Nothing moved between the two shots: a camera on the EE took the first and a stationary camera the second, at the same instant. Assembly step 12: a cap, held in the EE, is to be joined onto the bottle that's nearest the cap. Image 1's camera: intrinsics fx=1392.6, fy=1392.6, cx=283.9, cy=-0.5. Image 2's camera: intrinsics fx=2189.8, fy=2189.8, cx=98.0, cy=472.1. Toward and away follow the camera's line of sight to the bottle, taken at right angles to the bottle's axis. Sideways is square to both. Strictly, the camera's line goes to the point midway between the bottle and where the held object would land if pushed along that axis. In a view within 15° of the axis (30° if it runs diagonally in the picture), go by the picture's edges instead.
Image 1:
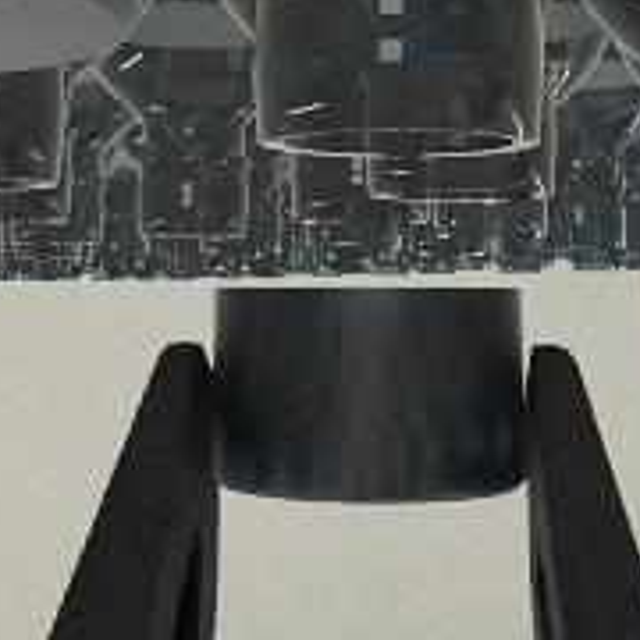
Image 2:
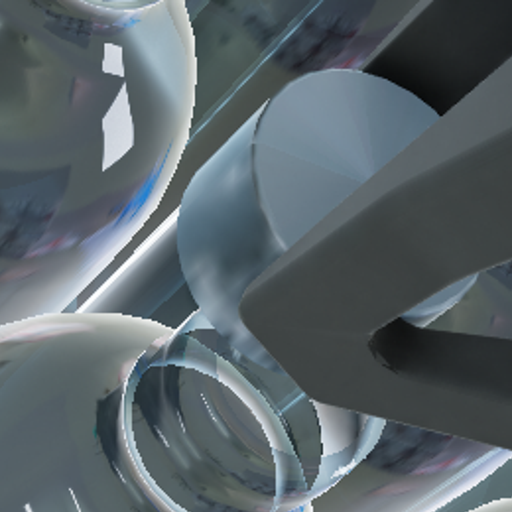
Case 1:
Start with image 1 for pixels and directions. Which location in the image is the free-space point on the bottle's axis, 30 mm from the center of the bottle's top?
[401, 506]
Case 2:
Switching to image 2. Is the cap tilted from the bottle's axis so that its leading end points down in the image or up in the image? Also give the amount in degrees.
0 degrees
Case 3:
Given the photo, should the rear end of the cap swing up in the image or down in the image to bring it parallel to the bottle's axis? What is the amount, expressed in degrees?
0 degrees
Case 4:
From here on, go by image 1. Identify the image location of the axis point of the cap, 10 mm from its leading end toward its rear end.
[367, 401]
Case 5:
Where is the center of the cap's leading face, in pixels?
[366, 288]
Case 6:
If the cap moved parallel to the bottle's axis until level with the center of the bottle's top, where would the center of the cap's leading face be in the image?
[366, 154]
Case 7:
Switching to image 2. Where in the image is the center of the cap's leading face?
[293, 260]
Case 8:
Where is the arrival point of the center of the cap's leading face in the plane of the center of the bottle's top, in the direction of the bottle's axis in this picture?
[239, 308]
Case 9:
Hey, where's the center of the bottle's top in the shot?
[295, 374]
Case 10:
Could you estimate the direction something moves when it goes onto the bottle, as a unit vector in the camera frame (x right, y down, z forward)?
[-0.42, 0.35, 0.84]
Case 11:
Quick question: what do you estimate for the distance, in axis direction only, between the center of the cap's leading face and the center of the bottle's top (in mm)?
12.3
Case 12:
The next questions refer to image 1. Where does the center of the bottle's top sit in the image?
[397, 144]
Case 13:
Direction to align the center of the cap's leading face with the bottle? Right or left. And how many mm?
2.9 mm right
